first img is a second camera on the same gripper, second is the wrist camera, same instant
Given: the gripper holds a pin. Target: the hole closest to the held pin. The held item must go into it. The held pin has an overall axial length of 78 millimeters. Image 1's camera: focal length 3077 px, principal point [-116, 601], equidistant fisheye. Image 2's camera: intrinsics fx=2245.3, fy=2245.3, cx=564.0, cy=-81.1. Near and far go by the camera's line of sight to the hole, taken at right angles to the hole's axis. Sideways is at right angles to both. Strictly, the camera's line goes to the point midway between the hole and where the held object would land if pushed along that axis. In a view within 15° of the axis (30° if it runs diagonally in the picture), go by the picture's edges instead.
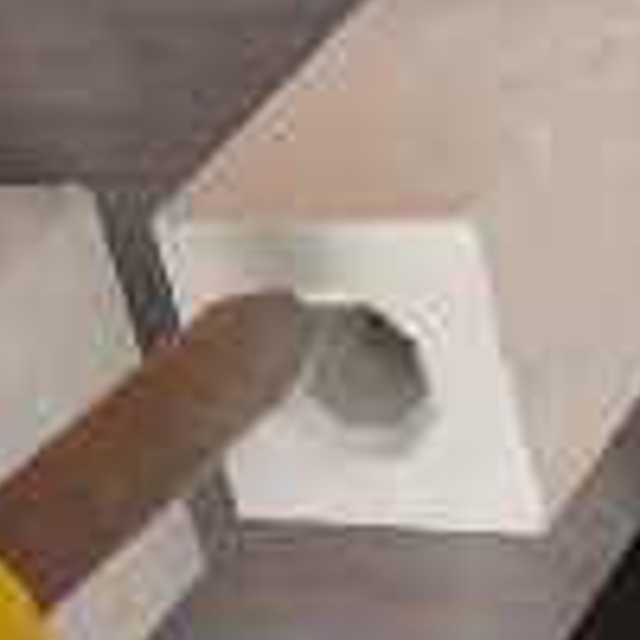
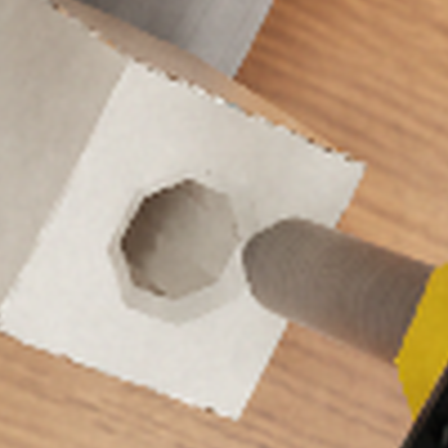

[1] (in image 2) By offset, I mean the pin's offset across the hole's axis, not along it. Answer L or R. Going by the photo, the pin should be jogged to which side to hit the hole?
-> L

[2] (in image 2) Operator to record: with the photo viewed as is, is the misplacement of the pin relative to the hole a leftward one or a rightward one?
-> Rightward

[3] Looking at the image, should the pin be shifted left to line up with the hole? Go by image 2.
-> Yes

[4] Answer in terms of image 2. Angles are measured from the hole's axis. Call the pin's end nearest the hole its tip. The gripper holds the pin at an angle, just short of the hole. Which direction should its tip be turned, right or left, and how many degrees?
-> Right, 4 degrees

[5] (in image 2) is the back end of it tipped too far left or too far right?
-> right

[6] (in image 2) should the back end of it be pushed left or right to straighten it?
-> left

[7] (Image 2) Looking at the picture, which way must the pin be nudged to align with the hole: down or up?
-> Up

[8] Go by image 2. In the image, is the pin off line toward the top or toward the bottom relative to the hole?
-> Toward the bottom

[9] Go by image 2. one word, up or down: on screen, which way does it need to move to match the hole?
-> up

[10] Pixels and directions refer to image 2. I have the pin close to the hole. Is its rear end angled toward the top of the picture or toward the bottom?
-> Top

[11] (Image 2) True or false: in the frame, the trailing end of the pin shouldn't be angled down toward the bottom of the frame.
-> False

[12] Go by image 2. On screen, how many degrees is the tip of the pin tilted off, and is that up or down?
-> 7°, down
